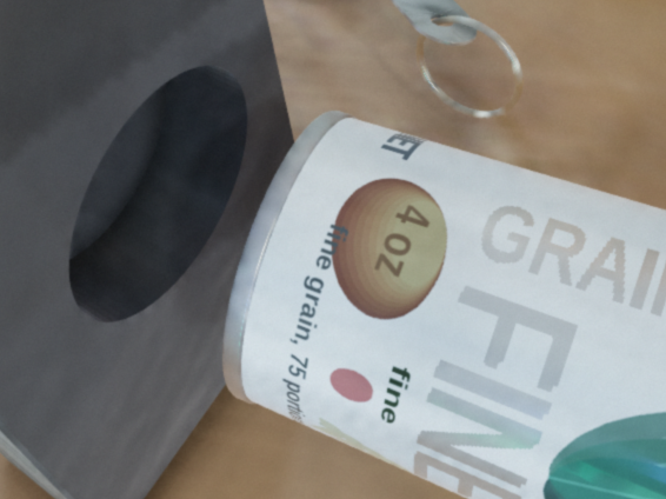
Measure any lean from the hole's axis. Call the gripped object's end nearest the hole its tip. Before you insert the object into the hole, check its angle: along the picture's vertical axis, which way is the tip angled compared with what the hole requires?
Down
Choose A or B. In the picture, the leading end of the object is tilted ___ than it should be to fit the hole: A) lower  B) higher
A
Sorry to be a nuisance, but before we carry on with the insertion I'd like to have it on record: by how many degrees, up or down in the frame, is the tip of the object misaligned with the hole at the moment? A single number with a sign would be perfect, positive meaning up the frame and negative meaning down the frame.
-8°
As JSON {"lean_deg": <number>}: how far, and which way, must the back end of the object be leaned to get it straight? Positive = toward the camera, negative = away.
{"lean_deg": 5}
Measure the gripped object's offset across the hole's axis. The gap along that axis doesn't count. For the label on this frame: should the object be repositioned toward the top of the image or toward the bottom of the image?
Bottom
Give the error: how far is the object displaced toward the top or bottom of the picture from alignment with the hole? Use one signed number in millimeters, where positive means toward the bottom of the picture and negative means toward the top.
-1.4 mm
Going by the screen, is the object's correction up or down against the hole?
The correction is down on the screen.
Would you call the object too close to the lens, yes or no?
Yes
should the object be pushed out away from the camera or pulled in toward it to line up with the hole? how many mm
pushed out away from the camera, 1.1 mm
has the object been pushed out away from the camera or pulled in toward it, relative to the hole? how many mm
pulled in toward the camera, 1.1 mm
